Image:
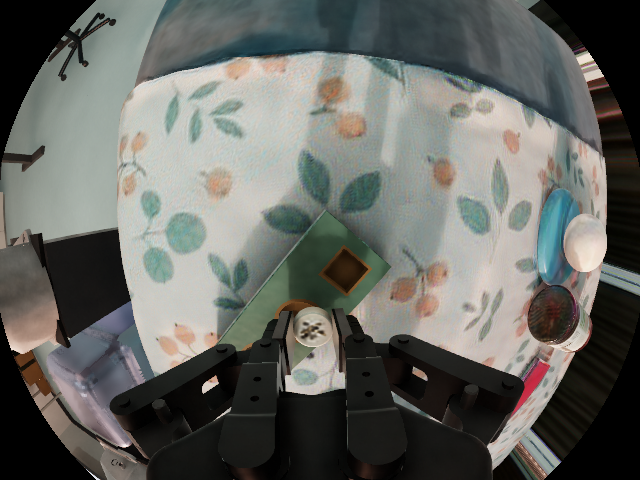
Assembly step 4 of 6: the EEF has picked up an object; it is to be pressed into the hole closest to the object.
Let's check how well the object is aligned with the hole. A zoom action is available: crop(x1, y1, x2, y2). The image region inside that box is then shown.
crop(230, 270, 360, 400)
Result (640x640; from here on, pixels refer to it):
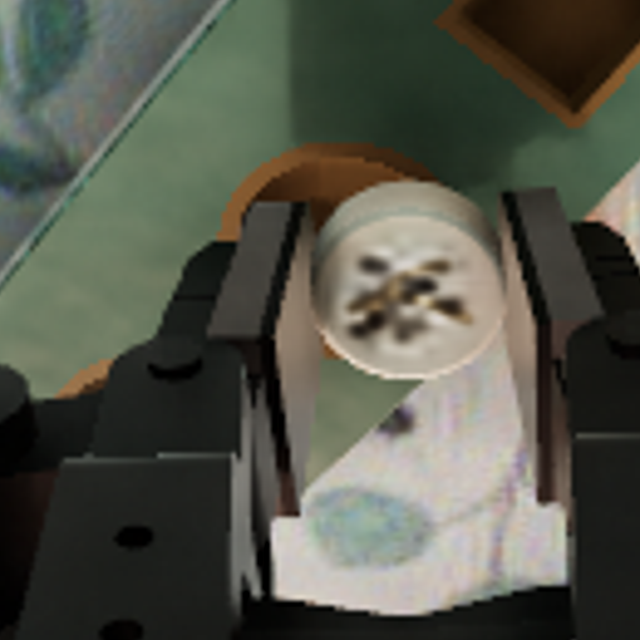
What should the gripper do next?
Swing the object's tail end 6 degrees to the far side, pivoting on its leading end. Shift the object 8.4 mm left and 1.6 mm to the far side. Then guide it straight in.
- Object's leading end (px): (408, 264)
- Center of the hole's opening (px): (344, 255)
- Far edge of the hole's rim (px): (343, 344)
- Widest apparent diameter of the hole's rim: 218 px
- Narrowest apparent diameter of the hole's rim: 185 px
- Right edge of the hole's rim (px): (453, 258)
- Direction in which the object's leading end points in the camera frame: [-0.03, -0.04, 1.00]
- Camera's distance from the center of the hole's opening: 15.0 cm
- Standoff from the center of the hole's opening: 4.8 mm
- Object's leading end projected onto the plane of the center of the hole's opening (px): (408, 247)
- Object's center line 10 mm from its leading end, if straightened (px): (410, 305)
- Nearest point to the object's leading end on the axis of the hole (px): (342, 273)
